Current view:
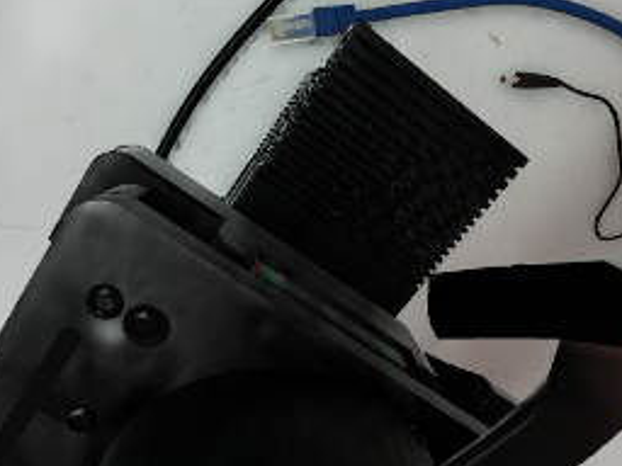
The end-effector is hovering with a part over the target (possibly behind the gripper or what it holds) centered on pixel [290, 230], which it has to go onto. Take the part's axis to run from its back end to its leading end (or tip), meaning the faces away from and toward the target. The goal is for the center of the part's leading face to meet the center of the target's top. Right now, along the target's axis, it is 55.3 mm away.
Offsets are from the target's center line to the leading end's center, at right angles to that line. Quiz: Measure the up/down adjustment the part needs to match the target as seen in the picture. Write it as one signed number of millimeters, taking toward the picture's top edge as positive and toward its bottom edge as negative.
-2.6 mm

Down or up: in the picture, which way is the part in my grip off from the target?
up

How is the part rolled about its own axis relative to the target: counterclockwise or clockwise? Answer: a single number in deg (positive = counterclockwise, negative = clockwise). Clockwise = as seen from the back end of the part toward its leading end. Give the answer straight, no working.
0

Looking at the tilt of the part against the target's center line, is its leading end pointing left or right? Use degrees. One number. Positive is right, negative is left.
10

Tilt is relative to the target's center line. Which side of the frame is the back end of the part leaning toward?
Left

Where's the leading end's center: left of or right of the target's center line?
Left

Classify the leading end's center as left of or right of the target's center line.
Left
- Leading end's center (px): (303, 255)
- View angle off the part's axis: 17°
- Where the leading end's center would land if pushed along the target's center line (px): (279, 226)
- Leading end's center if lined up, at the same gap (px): (316, 261)
